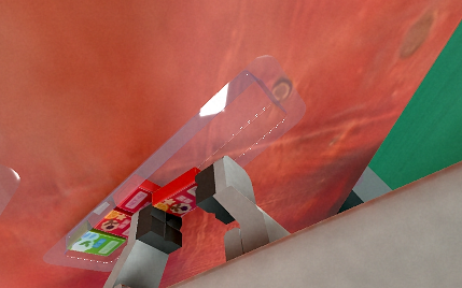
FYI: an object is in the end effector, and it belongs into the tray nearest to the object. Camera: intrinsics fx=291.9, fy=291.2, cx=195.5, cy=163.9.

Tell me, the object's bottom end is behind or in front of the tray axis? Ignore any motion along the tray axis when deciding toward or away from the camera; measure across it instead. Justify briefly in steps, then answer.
Leading end at [184, 186], tray at [169, 189]
Gap along the axis ≈ 6.2 mm
Pushed straight in, it lands at [180, 176]
Its miss has a component of 7.6 px toward the viewer
Scale that way ≈ 1.38 px/mm
Offset = 7.6 / 1.38 = 5.5 mm
Answer: in front
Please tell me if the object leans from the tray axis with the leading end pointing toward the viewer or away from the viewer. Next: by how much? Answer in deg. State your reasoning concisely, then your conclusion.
Leading end at [184, 186]
10 mm back along its center line: [187, 206]
If it were straight, that would be at [192, 204]
The difference has a component of 0.8 px away from the viewer
At about 1.36 px/mm, that's 0.8 / 1.36 = 0.6 mm
Its back end leans asin(0.6 / 10) = 3° that way, so its leading end points toward the viewer
Answer: toward, 3 degrees
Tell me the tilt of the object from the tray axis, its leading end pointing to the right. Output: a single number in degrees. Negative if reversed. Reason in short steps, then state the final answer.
Leading end at [184, 186]
10 mm back along its center line: [187, 206]
If it were straight, that would be at [192, 204]
The difference has a component of 5.1 px to the left
At about 2.43 px/mm, that's 5.1 / 2.43 = 2.1 mm
Its back end leans asin(2.1 / 10) = 12° that way, so its leading end points to the right
Answer: +12
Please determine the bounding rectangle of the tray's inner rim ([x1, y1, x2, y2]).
[62, 76, 288, 263]
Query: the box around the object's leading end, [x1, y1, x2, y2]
[150, 165, 219, 205]
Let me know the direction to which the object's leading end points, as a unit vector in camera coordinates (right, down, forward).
[-0.14, -0.78, 0.61]
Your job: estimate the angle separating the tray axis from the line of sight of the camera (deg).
52 degrees
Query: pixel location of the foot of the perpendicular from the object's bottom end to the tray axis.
[173, 199]
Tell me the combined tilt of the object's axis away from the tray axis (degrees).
13 degrees
